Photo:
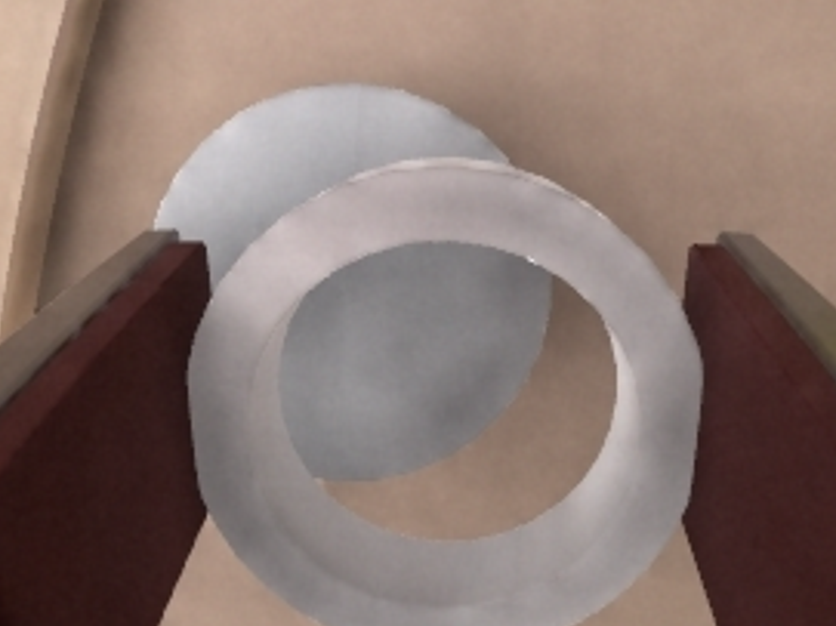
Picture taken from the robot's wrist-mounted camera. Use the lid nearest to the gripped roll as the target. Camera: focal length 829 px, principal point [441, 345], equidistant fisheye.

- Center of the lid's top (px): [344, 295]
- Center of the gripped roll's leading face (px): [447, 389]
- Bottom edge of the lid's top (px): [352, 486]
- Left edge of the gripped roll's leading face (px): [223, 386]
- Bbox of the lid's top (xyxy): [144, 84, 551, 484]
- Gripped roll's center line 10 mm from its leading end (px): [444, 427]
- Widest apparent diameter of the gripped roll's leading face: 450 px
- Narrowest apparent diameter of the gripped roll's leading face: 424 px
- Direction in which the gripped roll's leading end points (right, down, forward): [0.03, -0.28, 0.96]
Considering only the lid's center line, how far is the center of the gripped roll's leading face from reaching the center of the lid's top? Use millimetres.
Unclear from nearly end-on: probably 16 to 27 mm. A look from the side would help.
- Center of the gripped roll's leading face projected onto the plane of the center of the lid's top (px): [439, 340]
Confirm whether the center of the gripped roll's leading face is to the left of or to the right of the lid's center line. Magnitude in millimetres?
Right, 11.0 mm
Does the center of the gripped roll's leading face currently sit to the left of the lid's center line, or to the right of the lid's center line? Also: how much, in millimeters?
Right, 11.0 mm
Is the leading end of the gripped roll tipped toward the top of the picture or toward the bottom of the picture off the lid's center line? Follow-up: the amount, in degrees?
0°
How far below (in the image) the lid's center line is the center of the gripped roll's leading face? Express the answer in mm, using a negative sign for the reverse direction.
5.7
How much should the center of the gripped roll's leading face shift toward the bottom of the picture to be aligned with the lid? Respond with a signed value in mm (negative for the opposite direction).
-5.7
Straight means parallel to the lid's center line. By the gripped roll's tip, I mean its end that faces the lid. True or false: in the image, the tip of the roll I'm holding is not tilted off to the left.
True
